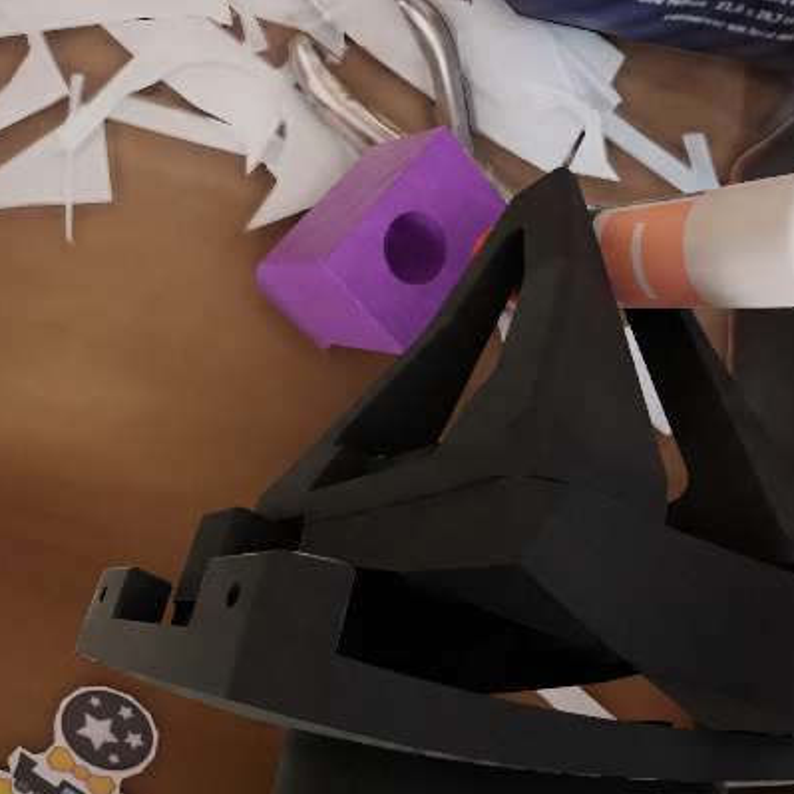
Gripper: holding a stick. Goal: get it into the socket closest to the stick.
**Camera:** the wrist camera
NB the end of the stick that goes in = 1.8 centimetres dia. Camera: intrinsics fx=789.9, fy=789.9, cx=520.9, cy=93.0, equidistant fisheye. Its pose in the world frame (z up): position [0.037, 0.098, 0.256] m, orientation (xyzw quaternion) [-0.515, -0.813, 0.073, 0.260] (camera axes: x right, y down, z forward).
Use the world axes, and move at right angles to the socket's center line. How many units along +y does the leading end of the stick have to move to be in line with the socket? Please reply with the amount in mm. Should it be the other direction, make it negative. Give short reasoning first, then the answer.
Move down in the image ≈ -4.7 mm, along [0.86, 0.48, -0.19]
Move farther from the camera ≈ 2.5 mm, along [-0.51, 0.80, -0.32]
y: -4.7 × 0.48 + 2.5 × 0.8 = -0.3 mm
Final answer: -0.3
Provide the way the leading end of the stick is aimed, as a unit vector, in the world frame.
[-0.05, -0.27, -0.96]
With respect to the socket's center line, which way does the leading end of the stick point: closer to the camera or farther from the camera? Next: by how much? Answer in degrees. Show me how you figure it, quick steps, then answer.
If it were straight, the stick would be seen about 39° from end-on
It's seen about 32° from end-on
Its tail end leans 39 - 32 = 7° closer to the camera, so its leading end points farther from the camera
Final answer: farther, 7°
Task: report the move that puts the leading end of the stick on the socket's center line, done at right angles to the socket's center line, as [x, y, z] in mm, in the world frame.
[-5.3, -0.2, 0.1]
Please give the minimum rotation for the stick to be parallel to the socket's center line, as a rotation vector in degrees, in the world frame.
[-6, -3, 1]
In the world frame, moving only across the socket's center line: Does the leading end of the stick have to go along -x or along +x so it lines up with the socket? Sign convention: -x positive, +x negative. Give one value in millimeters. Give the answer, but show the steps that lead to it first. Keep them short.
Move down in the image ≈ -4.7 mm, along [0.86, 0.48, -0.19]
Move farther from the camera ≈ 2.5 mm, along [-0.51, 0.80, -0.32]
x: -4.7 × 0.86 + 2.5 × -0.51 = -5.3 mm
Final answer: +5.3
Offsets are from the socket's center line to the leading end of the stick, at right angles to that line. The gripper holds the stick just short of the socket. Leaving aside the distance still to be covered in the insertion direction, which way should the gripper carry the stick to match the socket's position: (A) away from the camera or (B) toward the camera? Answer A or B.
A
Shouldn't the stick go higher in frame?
Yes
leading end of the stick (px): (503, 263)
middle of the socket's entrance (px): (416, 248)
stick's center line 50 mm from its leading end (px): (670, 252)
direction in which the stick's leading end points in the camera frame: [-0.55, 0.21, 0.81]
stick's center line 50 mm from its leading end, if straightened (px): (693, 252)
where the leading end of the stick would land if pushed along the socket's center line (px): (408, 266)
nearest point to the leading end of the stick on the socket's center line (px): (511, 241)
